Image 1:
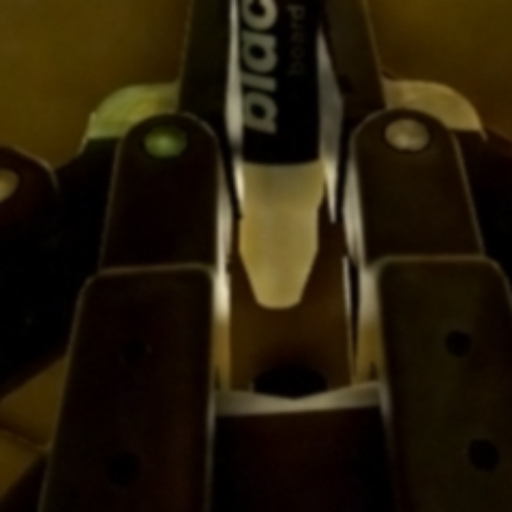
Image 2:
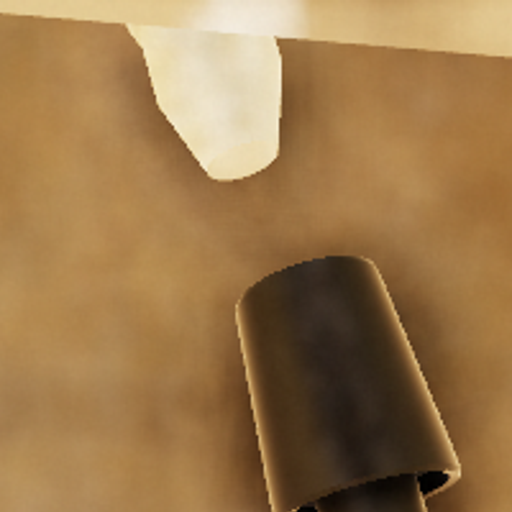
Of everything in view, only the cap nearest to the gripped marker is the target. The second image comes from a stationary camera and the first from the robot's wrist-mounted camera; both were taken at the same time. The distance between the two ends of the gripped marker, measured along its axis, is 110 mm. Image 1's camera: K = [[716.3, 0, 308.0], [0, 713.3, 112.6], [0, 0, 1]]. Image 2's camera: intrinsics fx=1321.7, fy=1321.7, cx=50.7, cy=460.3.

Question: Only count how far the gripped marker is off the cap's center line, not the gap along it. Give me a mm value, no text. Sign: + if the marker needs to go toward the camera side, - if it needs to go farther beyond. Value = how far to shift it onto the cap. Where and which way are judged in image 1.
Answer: 1.8

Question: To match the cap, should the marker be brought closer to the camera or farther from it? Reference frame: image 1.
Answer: Closer
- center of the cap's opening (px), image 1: (290, 386)
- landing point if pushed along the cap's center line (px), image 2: (283, 302)
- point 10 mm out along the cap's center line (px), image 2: (280, 207)

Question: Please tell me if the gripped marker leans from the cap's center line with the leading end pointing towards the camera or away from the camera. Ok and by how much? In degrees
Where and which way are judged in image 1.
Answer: away, 0.3°
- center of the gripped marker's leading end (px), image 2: (242, 161)
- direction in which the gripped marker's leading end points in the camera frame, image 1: [-0.01, 0.98, 0.18]
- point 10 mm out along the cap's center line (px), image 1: (290, 338)
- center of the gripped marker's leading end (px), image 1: (278, 298)
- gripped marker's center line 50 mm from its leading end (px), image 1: (278, 37)
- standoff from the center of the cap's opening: 17.4 mm

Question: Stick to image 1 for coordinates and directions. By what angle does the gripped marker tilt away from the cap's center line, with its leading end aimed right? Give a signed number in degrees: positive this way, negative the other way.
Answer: 0.2
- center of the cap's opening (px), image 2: (305, 290)
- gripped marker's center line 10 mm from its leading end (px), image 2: (219, 83)

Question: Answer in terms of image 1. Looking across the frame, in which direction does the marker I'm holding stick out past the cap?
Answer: To the left.

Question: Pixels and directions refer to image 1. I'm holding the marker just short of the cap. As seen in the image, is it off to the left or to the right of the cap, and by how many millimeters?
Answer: To the left, 2.4 mm
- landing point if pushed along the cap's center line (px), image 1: (277, 381)
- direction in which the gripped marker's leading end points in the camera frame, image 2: [0.22, 0.94, -0.27]
